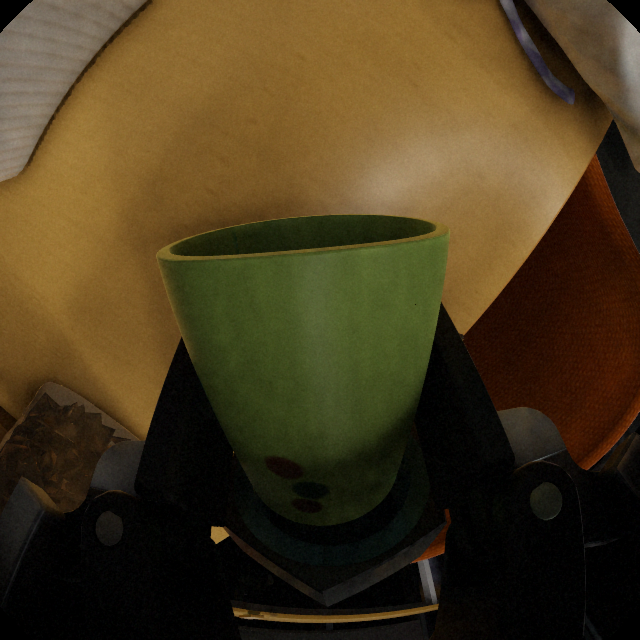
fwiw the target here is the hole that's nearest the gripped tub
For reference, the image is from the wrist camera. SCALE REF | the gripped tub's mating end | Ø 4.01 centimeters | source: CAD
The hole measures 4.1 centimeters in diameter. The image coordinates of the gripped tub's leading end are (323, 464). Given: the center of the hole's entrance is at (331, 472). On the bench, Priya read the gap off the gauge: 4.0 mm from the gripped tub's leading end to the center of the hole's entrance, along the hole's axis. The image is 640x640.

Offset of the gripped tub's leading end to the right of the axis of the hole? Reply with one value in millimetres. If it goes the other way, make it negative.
-1.7
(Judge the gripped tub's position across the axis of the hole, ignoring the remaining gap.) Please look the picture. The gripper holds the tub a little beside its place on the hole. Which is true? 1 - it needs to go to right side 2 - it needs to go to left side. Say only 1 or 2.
1
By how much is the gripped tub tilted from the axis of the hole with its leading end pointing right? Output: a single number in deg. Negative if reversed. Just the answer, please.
+1
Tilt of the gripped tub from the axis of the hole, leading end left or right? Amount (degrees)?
right, 1°
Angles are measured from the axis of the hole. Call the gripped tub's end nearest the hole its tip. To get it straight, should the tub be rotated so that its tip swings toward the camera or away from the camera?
Away from the camera
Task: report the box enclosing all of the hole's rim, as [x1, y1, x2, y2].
[252, 415, 410, 544]
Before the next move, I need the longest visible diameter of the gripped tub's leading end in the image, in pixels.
145 px
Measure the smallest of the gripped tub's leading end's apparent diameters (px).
111 px
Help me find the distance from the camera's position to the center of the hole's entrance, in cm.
8.0 cm
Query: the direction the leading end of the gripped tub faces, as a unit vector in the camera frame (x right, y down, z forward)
[0.07, 0.91, 0.41]
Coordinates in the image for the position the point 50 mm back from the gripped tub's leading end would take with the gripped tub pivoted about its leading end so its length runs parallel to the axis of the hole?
(309, 265)
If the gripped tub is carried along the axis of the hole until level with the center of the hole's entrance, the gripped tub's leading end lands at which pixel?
(324, 472)
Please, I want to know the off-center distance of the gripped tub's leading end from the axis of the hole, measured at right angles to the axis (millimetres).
1.7 mm
